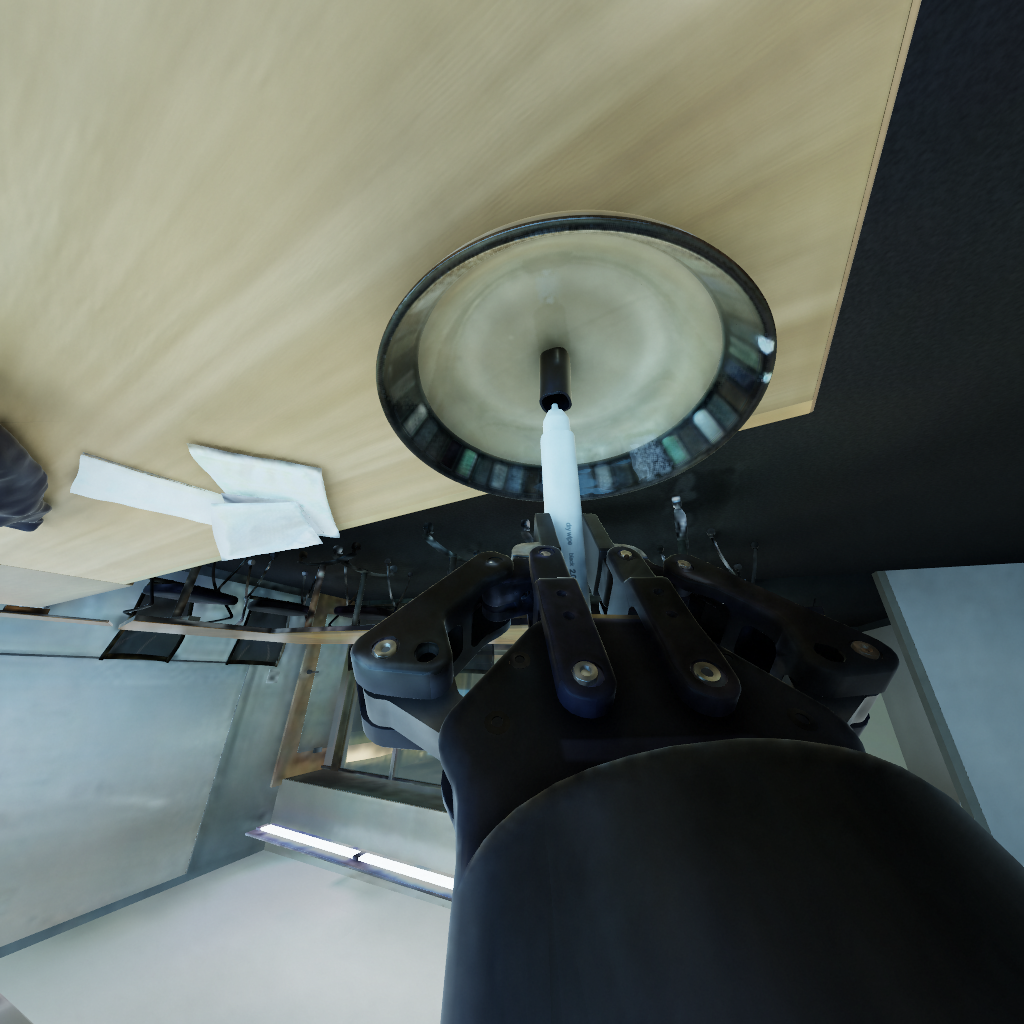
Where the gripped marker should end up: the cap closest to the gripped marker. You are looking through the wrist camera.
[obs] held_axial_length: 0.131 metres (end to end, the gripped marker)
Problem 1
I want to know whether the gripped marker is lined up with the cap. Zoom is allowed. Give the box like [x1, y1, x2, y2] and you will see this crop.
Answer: [510, 380, 610, 480]
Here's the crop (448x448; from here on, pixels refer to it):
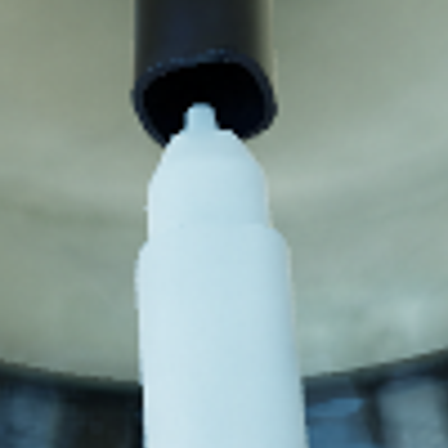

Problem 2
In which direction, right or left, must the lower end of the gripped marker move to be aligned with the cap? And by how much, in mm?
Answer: Right, 0.6 mm

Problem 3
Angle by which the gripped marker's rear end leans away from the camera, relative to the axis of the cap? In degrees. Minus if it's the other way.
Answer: -1

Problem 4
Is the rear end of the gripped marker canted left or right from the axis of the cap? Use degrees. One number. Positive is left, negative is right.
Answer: -2

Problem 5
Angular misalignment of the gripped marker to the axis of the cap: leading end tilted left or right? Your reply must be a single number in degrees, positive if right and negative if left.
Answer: -2

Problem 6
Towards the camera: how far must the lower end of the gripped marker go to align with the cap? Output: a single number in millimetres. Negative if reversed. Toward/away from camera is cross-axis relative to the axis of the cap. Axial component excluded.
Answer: -1.9

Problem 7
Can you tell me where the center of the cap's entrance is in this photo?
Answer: (204, 104)

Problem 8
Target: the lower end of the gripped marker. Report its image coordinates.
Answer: (199, 109)

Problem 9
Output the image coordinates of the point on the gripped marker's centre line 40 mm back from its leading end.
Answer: (219, 373)

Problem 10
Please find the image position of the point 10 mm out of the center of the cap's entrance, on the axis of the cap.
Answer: (206, 166)

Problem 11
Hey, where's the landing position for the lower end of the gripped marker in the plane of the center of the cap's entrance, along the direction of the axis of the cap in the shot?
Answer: (199, 94)
